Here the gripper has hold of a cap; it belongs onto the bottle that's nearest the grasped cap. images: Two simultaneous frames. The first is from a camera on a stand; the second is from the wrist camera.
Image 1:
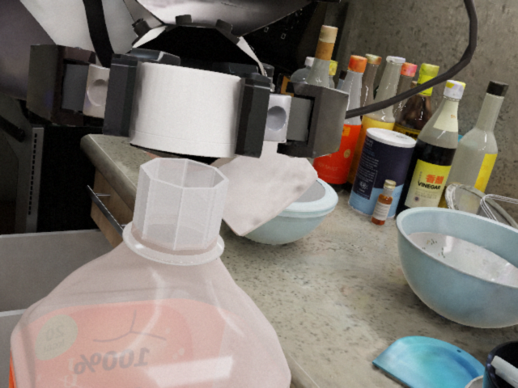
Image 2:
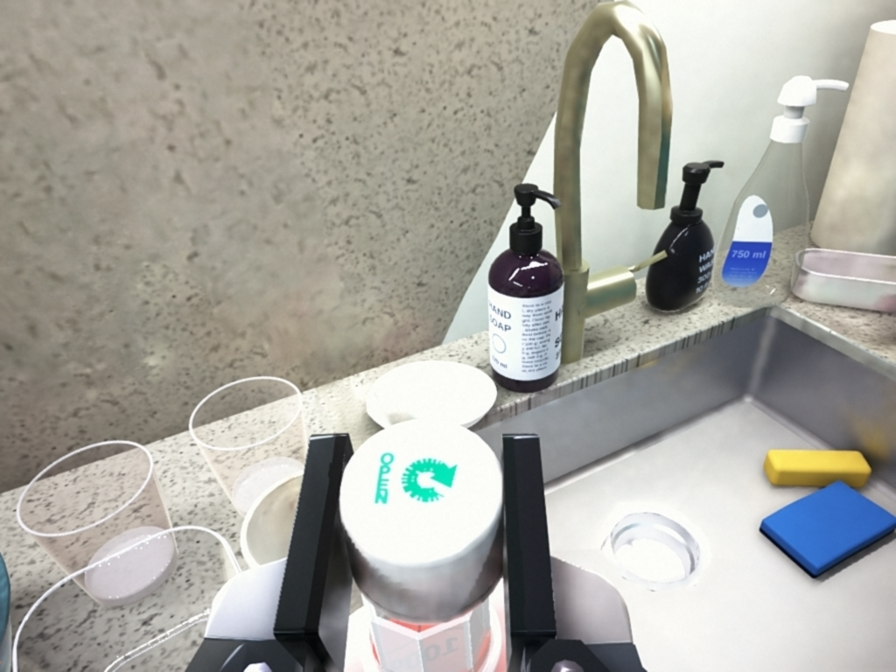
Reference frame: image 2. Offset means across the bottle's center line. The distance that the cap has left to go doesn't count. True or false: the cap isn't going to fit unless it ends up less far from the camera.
True

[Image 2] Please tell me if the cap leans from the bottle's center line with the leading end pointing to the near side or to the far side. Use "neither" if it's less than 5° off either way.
Far side

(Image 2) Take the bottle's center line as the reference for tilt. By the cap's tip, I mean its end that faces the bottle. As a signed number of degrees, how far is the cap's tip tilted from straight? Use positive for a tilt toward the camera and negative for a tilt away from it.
-12°

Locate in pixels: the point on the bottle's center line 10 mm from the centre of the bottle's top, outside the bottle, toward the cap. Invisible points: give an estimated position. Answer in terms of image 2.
[418, 546]

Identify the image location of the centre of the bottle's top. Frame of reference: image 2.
[422, 577]

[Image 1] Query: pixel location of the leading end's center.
[182, 148]

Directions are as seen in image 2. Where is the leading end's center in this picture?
[429, 543]

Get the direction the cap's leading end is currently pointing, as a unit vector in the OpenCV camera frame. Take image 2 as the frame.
[0.03, 0.69, 0.72]

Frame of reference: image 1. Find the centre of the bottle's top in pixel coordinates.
[184, 172]

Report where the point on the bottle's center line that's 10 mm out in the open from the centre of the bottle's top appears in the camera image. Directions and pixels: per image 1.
[189, 141]

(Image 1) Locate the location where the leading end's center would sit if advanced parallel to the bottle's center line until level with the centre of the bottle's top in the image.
[178, 173]

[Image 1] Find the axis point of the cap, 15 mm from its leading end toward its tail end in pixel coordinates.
[188, 98]

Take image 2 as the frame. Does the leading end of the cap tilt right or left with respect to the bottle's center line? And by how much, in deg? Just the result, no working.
0°

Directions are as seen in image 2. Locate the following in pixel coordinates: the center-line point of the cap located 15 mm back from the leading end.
[424, 507]

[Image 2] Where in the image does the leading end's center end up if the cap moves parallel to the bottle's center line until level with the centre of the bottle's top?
[432, 568]
